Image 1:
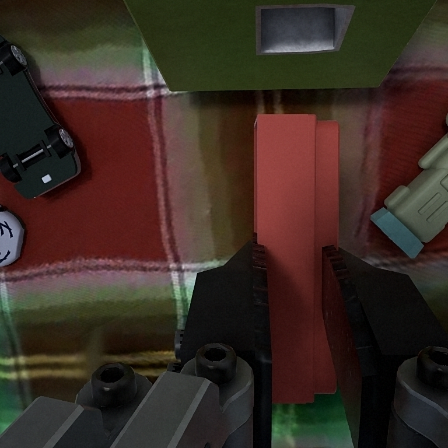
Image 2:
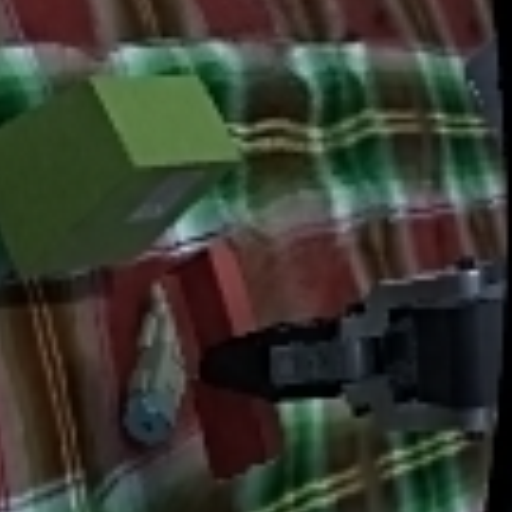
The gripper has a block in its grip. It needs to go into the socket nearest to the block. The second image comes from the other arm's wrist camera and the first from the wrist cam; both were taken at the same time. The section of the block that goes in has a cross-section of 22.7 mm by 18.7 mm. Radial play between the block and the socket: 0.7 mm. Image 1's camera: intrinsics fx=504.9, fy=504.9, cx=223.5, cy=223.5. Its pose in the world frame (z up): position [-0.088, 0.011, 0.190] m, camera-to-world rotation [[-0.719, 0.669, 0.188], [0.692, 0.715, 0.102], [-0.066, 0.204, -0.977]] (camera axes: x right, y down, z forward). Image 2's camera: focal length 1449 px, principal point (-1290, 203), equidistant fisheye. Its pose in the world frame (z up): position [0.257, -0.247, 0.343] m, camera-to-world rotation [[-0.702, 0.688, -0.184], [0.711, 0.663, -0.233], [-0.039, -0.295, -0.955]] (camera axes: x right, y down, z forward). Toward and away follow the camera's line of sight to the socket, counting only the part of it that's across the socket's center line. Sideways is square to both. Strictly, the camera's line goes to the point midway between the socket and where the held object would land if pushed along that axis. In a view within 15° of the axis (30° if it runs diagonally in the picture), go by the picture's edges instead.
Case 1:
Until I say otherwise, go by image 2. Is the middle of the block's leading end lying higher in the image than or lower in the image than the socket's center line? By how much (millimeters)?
0 mm
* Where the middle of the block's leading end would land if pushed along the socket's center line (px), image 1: (292, 29)
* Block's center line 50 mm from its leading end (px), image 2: (240, 415)
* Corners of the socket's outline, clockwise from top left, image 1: (261, 8), (350, 6), (334, 50), (260, 52)
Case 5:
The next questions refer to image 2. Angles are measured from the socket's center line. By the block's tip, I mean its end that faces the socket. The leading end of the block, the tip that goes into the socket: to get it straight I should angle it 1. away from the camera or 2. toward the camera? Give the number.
1
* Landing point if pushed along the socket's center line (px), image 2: (165, 194)
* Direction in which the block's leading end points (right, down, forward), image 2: [-0.03, -0.91, 0.41]
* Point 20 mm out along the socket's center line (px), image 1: (301, 109)
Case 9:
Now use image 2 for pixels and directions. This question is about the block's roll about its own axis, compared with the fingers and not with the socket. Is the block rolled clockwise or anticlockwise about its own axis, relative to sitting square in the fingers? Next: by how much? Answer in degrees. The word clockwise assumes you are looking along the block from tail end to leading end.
Clockwise, 2 deg
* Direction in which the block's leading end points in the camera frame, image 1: [0.00, -1.00, -0.08]
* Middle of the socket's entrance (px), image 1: (300, 31)
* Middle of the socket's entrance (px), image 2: (166, 196)
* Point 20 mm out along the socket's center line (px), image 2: (192, 251)
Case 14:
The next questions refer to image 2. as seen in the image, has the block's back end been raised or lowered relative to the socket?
it's been lowered.
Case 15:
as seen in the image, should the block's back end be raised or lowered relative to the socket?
it should be raised.
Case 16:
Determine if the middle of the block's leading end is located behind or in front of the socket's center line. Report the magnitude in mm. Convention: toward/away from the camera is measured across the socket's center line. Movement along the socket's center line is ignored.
In front, 3 mm
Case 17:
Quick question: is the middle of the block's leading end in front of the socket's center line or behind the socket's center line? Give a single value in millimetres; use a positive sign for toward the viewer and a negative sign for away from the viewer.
3
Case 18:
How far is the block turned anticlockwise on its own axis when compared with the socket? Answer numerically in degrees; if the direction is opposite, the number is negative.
-3
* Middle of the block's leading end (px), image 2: (196, 258)
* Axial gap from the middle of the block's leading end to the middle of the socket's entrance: 23 mm
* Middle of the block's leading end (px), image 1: (293, 120)
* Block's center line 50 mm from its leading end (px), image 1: (292, 320)
